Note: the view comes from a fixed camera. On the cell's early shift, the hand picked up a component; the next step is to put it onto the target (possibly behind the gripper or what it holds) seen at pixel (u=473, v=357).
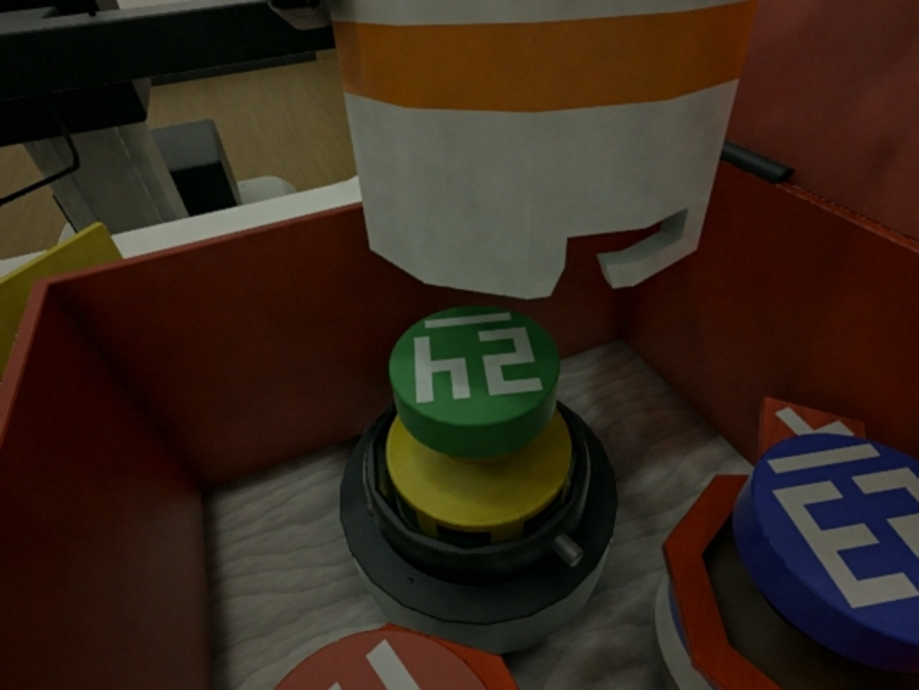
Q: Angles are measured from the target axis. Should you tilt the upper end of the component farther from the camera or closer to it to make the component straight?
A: closer

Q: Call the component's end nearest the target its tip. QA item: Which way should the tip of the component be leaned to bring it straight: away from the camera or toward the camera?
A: The tip should be leaned 5.7° away from the camera.

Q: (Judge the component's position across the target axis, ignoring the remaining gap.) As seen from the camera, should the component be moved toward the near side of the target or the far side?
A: near

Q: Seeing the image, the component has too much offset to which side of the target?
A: The right

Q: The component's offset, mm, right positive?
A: 10.5 mm
